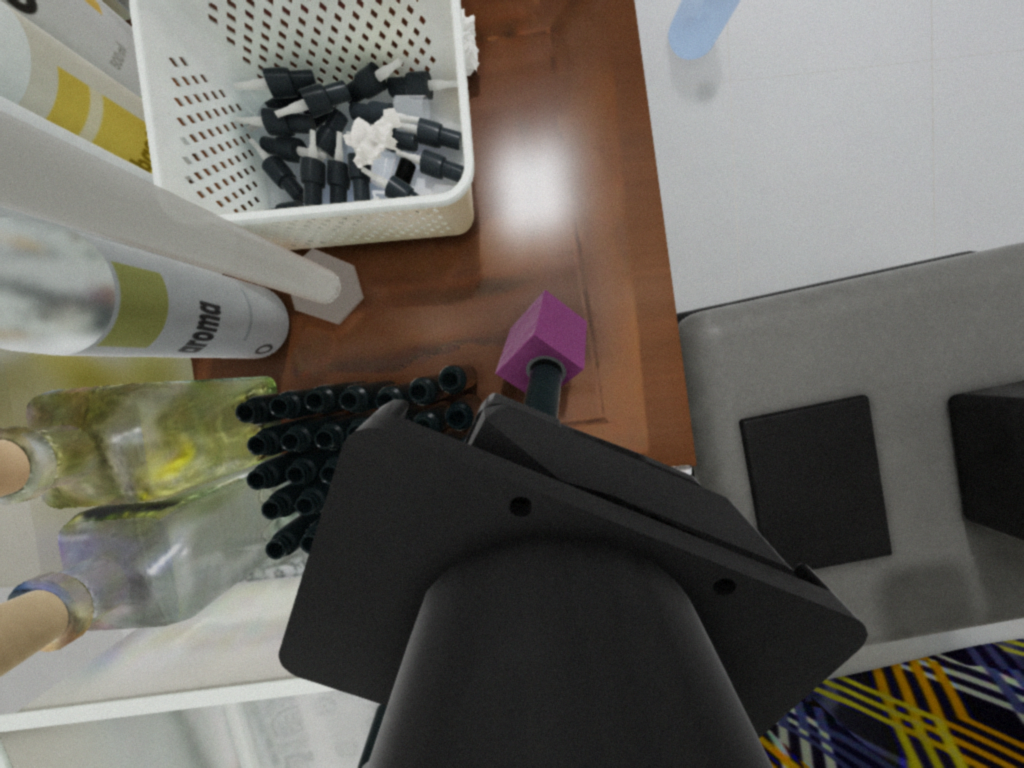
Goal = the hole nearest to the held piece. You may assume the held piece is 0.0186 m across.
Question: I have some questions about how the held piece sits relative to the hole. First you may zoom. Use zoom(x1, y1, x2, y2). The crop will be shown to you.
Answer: zoom(490, 340, 590, 440)
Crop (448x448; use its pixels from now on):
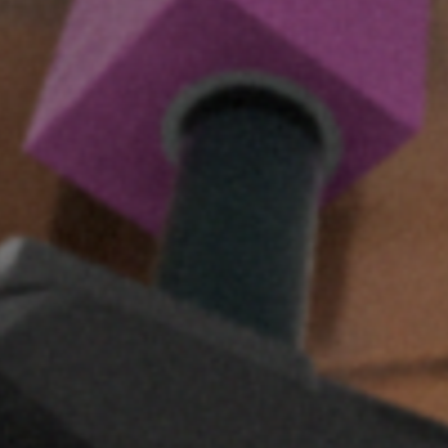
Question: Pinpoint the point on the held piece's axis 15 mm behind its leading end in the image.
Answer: (237, 237)
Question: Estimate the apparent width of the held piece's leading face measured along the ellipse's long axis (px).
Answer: 144
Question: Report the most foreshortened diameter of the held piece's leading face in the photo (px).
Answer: 114
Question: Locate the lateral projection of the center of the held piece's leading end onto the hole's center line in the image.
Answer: (246, 167)
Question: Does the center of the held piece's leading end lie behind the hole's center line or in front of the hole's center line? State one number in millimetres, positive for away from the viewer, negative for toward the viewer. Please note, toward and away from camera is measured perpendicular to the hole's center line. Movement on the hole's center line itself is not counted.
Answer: -0.6
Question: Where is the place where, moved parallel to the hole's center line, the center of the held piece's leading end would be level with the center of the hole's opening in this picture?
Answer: (254, 139)
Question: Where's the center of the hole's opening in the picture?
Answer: (250, 142)
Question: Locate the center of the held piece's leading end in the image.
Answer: (249, 164)
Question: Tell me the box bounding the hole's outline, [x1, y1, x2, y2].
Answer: [178, 85, 324, 195]
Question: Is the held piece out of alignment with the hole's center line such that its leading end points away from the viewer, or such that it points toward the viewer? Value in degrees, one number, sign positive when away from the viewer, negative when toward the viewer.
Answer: 5
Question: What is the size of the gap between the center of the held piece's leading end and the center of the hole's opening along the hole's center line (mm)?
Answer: 5.1
